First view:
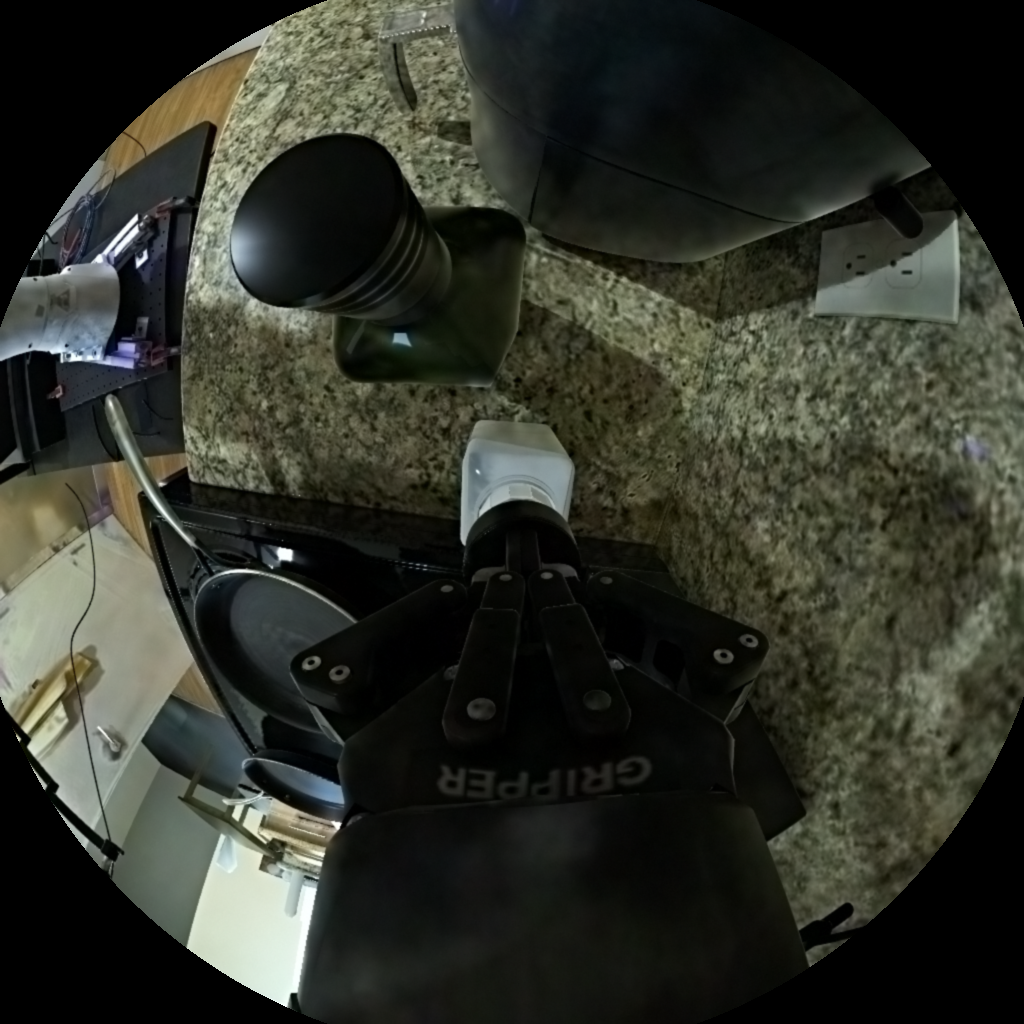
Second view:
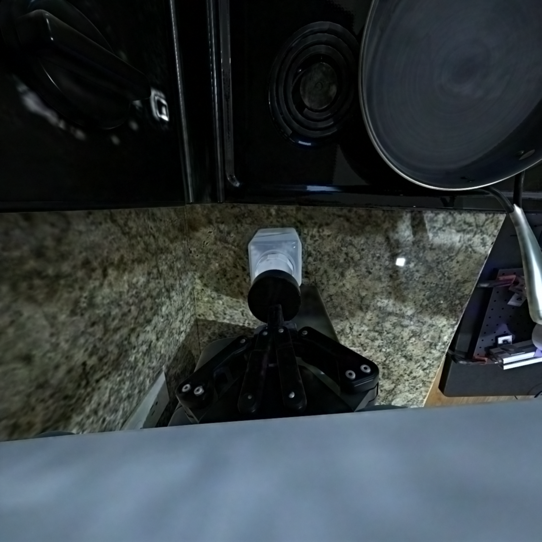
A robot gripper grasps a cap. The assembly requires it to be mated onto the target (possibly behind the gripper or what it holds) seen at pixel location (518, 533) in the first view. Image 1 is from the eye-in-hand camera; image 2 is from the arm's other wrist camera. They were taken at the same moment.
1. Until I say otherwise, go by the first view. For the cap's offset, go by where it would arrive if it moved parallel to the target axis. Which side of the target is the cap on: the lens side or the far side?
the lens side
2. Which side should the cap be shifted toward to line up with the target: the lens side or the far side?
the far side
